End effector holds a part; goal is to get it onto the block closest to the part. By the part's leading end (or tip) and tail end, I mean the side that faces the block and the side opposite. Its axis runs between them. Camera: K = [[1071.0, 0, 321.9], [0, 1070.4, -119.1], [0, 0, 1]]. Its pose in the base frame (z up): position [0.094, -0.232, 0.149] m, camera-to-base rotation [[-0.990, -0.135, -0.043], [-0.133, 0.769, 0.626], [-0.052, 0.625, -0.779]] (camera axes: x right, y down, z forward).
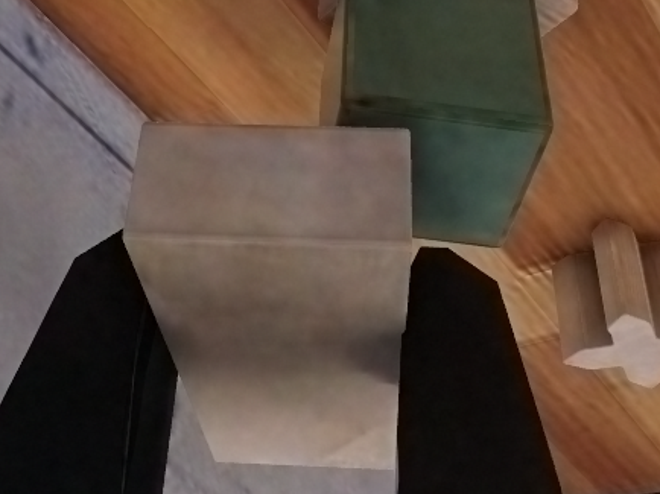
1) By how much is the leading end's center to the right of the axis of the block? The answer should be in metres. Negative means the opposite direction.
-0.0181

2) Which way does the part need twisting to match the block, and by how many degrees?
Clockwise, 9°

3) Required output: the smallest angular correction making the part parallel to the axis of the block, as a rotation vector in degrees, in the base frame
[10, 2, 0]

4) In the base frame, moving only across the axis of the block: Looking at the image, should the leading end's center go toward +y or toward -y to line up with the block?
-y

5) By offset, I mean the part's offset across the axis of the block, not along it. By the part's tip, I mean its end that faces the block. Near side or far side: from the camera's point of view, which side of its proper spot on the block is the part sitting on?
Far side

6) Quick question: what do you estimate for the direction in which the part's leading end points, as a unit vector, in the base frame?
[0.03, -0.17, -0.99]

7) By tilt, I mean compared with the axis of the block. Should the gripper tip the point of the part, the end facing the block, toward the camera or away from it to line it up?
Away from it

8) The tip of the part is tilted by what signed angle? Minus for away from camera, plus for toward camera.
+10°

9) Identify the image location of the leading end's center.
(295, 278)

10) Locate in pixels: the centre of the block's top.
(427, 181)

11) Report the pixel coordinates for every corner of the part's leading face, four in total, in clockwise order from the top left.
(141, 118), (410, 125), (394, 381), (223, 374)

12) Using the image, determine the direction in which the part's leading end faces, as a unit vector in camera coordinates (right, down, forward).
[0.05, -0.75, 0.66]

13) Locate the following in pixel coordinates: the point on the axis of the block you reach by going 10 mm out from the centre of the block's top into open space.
(429, 245)

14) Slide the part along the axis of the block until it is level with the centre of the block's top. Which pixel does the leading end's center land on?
(299, 225)
